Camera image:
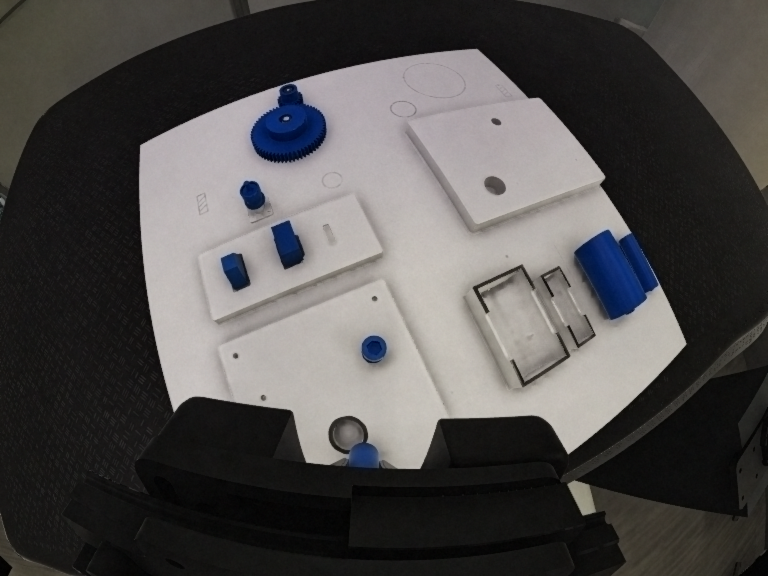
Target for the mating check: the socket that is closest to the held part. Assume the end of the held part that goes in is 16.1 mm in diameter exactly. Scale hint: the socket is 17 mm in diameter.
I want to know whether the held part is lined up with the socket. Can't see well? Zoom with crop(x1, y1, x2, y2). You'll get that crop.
crop(300, 420, 410, 530)
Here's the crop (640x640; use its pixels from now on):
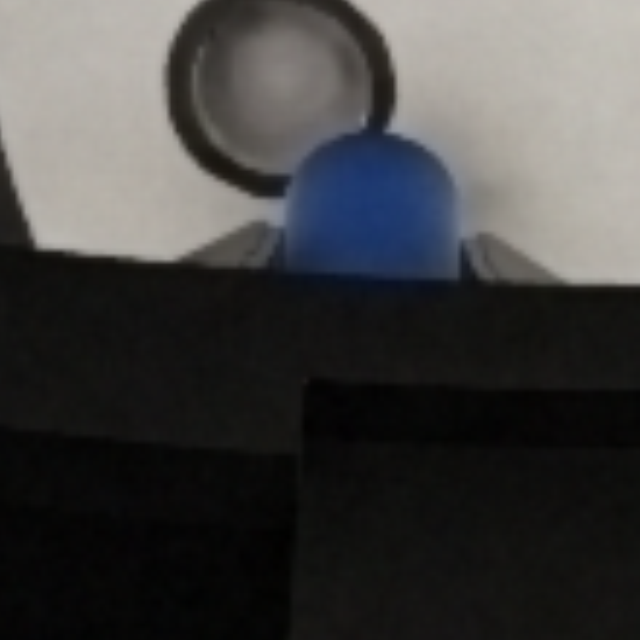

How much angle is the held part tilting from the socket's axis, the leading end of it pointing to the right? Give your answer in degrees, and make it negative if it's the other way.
1

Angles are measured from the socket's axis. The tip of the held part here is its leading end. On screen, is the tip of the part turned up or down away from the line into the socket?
up

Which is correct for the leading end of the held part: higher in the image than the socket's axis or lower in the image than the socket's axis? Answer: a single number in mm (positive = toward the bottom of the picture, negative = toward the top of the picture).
10.9

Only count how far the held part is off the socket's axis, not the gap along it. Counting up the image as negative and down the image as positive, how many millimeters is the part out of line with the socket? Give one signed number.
+10.9 mm

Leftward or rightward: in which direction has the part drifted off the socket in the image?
Rightward

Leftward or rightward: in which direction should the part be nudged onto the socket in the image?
Leftward
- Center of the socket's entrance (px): [281, 88]
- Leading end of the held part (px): [372, 208]
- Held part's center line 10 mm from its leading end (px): [370, 248]
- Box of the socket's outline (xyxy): [190, 1, 371, 175]
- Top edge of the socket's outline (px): [281, 0]
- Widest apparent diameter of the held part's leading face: 175 px
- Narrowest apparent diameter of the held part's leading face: 155 px
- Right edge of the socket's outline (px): [372, 90]
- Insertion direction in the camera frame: [-0.05, 0.33, 0.94]
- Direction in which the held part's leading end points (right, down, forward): [-0.04, 0.12, 0.99]
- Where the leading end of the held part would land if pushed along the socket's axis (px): [373, 200]
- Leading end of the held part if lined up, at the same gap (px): [278, 94]
